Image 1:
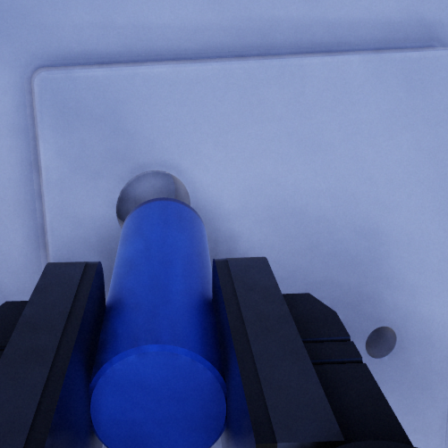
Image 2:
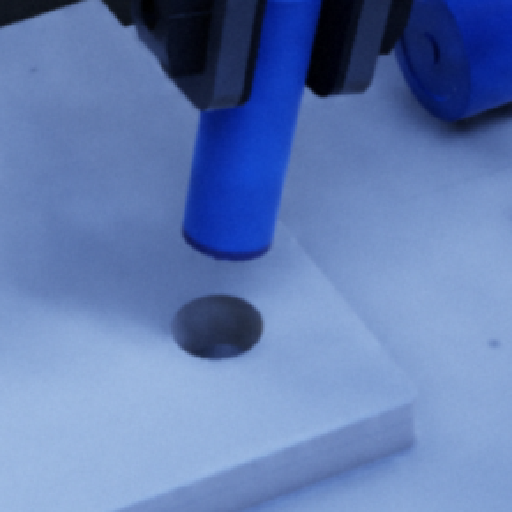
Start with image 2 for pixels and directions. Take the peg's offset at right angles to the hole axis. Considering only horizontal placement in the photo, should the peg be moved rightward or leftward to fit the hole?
It should be moved leftward.
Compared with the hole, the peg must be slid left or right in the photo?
Left
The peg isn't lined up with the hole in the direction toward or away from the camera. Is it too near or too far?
Too far
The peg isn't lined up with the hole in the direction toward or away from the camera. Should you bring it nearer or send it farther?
Nearer
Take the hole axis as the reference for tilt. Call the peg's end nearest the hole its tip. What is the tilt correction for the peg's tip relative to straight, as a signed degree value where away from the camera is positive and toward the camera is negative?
+9°
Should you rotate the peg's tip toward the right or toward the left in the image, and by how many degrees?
Toward the right, 12°
